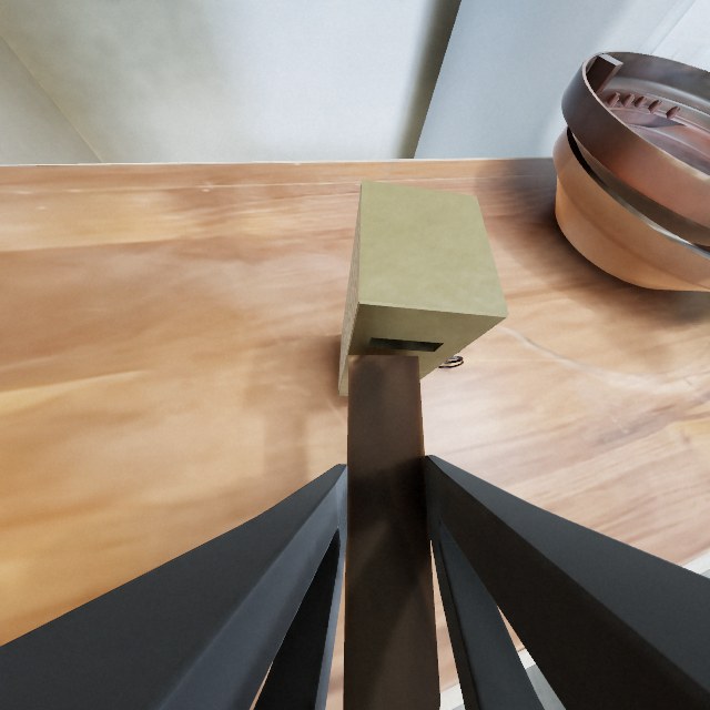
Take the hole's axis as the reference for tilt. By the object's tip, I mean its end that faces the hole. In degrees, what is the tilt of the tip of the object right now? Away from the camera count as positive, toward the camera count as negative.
-11°
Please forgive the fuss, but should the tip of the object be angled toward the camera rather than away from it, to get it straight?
No
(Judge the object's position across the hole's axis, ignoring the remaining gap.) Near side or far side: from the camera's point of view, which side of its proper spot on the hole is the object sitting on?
Far side
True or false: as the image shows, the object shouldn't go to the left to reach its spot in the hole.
True
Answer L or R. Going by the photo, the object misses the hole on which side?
L
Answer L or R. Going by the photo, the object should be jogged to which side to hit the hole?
R
